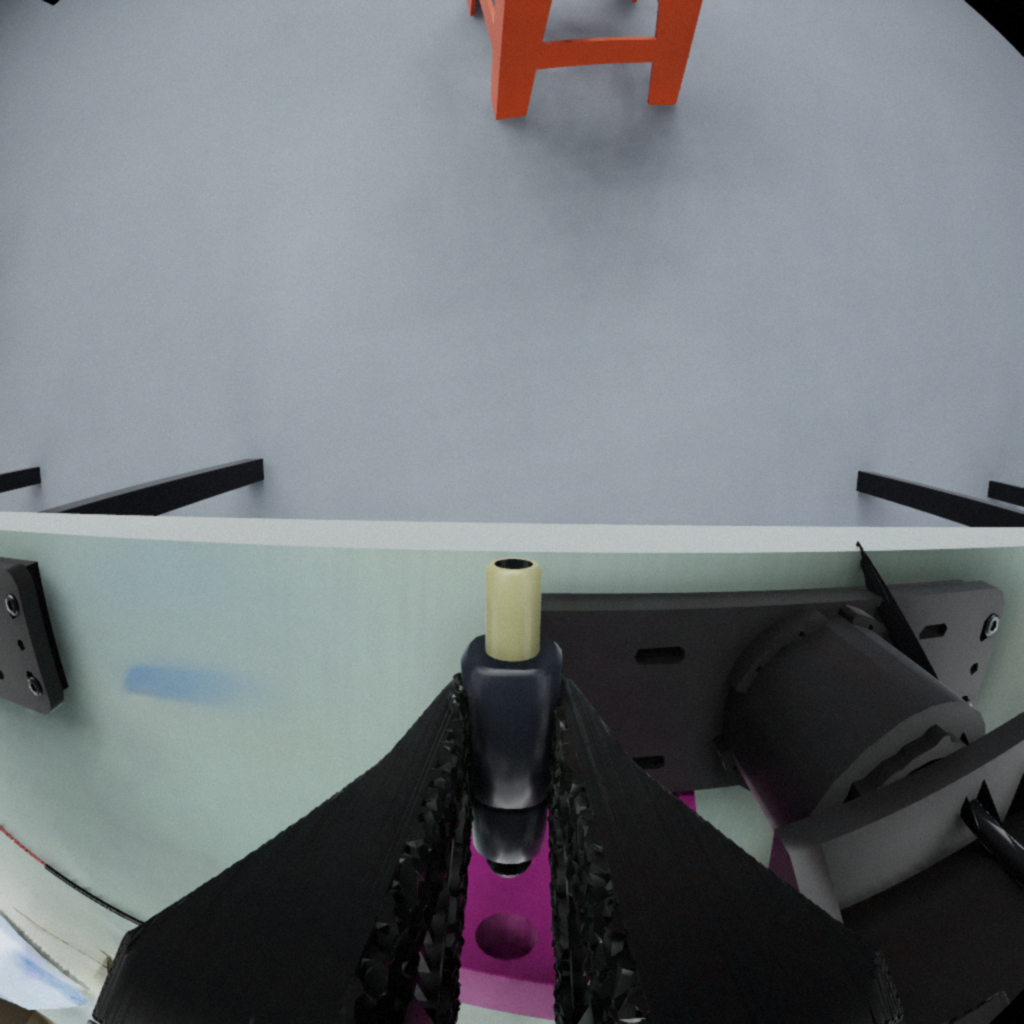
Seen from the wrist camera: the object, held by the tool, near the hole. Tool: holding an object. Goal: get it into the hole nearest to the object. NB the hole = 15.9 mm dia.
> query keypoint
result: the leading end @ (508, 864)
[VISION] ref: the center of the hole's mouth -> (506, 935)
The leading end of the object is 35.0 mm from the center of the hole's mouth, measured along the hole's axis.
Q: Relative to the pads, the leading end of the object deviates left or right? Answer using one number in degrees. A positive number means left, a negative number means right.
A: 0

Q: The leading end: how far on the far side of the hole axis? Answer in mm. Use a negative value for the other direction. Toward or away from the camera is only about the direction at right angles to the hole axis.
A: -3

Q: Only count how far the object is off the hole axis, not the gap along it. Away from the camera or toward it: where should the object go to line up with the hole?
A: Away from it

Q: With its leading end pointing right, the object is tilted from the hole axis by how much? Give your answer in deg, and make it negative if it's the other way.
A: 1

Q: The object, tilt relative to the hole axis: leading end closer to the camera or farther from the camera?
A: closer
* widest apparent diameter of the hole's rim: 63 px
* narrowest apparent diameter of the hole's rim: 47 px
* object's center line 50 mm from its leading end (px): (512, 664)
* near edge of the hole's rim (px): (505, 960)
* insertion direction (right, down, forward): [-0.03, 0.98, 0.20]
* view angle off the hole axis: 32°
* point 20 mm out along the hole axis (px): (508, 893)
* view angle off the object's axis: 42°
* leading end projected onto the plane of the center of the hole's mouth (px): (505, 944)
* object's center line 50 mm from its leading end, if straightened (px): (515, 668)
